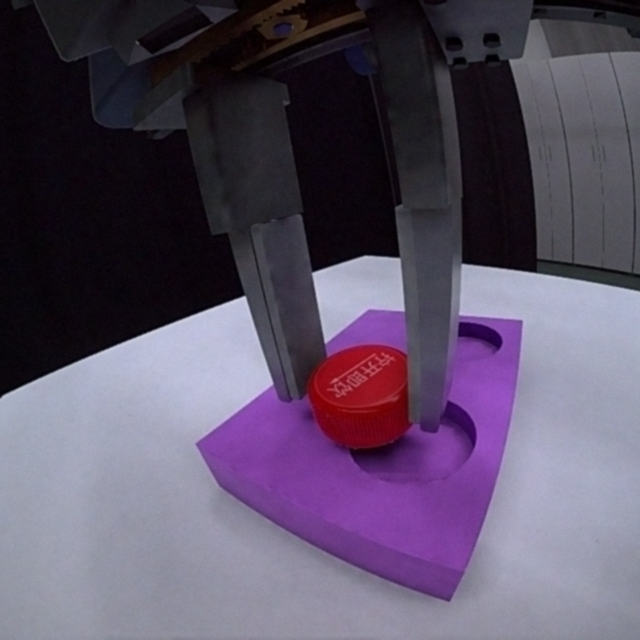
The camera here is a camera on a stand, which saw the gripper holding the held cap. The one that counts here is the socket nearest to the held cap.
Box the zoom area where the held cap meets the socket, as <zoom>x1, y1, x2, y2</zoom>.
<zoom>220, 270, 590, 640</zoom>
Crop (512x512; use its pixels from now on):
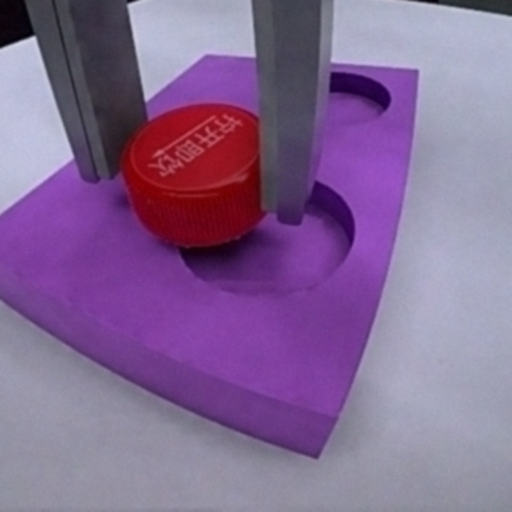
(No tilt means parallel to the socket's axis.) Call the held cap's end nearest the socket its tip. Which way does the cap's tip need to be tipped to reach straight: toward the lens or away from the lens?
Toward the lens, by 6°.
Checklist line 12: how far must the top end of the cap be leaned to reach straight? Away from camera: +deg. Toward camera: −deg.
6°
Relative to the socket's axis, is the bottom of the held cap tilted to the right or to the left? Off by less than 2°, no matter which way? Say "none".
none
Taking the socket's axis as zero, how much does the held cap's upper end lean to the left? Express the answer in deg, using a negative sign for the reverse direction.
1
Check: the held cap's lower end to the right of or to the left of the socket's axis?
Left
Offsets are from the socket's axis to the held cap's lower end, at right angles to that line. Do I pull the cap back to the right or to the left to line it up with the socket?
right
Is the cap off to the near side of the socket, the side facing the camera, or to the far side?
far
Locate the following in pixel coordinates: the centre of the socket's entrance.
x=265, y=225
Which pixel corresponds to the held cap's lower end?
x=204, y=190
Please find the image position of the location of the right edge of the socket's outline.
x=352, y=213
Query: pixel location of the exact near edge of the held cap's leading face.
x=205, y=247
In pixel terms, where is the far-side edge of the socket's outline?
x=257, y=173
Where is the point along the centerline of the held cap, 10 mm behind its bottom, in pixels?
x=197, y=153
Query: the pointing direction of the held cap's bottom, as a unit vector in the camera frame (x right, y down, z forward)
[0.22, 0.87, 0.45]
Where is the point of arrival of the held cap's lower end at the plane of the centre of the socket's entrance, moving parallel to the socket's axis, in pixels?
x=206, y=209
